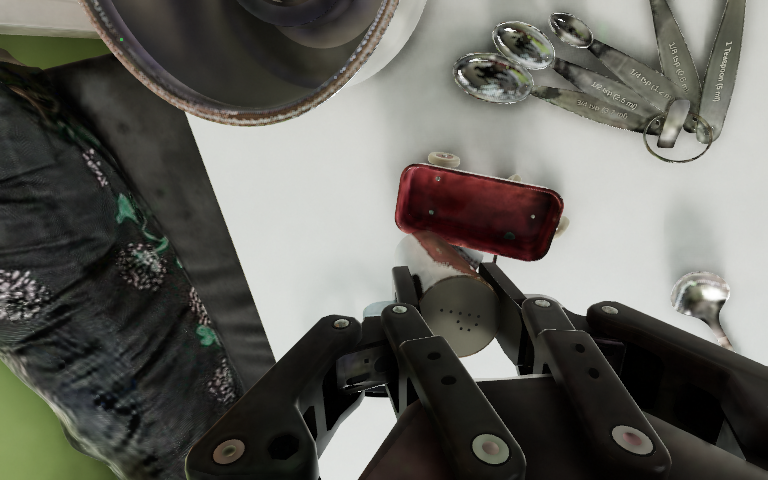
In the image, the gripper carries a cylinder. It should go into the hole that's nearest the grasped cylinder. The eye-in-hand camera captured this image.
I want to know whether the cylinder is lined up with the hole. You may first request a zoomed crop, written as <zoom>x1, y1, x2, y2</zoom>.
<zoom>290, 120, 650, 480</zoom>
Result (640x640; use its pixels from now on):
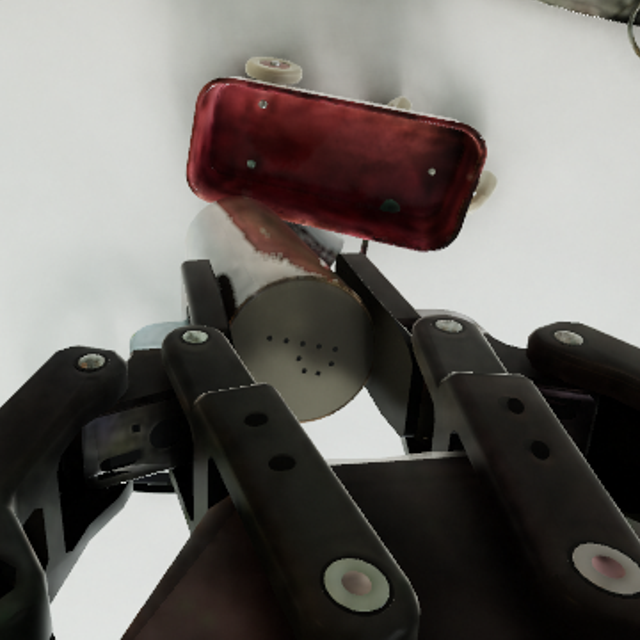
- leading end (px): (235, 245)
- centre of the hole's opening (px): (325, 167)
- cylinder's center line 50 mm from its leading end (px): (268, 300)
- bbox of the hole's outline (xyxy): [187, 79, 488, 254]
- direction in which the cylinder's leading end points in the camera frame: [-0.07, -0.22, 0.97]
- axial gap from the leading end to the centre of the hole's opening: 3.75 cm
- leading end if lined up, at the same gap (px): (317, 210)
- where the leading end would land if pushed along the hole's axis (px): (253, 199)
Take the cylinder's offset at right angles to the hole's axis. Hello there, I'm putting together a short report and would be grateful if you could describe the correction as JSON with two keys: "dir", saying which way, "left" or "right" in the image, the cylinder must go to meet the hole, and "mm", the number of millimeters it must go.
{"dir": "right", "mm": 21.1}
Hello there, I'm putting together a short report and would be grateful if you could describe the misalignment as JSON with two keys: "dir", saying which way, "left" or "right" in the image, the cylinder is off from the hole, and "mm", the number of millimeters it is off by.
{"dir": "left", "mm": 21.1}
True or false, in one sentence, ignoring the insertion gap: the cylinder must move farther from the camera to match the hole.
False, it must not move farther from the camera.
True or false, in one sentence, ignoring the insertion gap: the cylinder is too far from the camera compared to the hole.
True, it is too far from the camera.
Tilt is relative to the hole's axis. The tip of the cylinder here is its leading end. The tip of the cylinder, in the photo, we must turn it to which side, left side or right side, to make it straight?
right
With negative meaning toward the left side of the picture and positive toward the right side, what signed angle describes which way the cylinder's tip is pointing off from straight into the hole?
-16°
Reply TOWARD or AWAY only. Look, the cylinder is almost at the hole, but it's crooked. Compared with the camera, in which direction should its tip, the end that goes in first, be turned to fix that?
TOWARD
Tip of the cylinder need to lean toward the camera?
Yes
